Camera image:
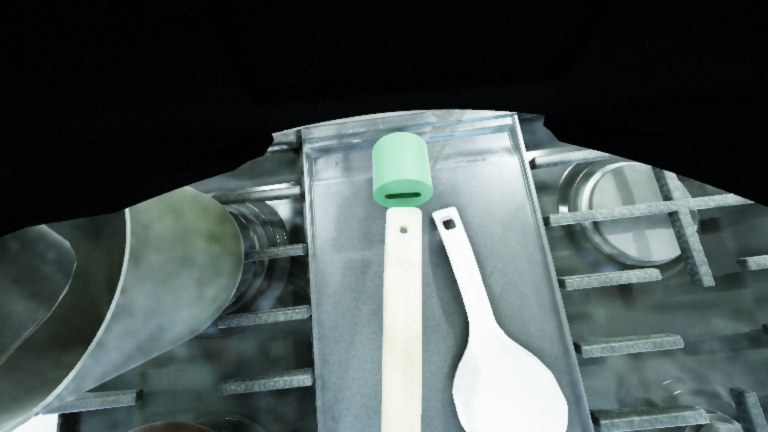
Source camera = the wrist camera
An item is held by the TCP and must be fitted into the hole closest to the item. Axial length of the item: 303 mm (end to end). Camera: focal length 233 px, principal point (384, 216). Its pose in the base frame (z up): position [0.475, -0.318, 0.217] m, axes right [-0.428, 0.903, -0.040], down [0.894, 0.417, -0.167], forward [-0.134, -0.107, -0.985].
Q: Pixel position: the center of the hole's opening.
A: (402, 195)

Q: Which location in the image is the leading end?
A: (403, 208)

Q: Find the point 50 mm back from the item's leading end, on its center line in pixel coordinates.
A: (403, 276)

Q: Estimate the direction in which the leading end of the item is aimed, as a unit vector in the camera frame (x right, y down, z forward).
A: [0.04, -0.92, 0.40]

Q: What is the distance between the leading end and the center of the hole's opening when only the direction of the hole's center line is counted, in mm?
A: 11.4 mm

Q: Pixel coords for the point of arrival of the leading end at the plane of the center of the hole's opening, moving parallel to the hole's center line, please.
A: (402, 195)

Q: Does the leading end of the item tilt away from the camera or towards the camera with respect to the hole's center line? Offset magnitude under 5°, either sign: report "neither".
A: neither

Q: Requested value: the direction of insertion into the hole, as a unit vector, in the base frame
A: [-0.85, -0.45, -0.26]

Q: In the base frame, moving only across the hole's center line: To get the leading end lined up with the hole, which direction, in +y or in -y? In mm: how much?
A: 0.0 mm

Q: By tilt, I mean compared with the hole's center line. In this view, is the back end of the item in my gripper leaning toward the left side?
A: Yes

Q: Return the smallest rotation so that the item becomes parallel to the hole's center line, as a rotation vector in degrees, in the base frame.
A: [-1, -1, 4]

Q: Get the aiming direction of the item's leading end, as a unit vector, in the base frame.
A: [-0.89, -0.39, -0.24]
